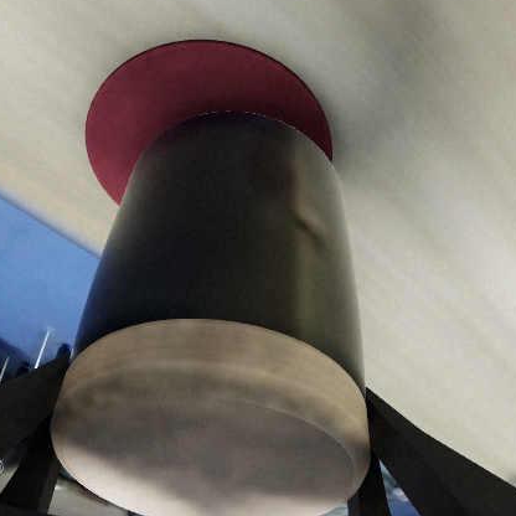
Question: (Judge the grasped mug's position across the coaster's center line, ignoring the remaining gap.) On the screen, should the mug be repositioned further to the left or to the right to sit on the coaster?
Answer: It should be repositioned further to the left.
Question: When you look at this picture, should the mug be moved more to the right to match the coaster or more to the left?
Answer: left
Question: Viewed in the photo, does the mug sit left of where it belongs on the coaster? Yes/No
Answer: No
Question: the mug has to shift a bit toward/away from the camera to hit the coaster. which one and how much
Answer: toward, 10.3 mm
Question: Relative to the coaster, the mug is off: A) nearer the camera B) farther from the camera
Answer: B
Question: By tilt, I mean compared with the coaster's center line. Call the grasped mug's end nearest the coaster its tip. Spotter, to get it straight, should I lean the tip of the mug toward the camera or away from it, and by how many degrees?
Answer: Toward the camera, 5°
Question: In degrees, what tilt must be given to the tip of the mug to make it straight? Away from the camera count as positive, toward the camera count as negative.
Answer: -5°
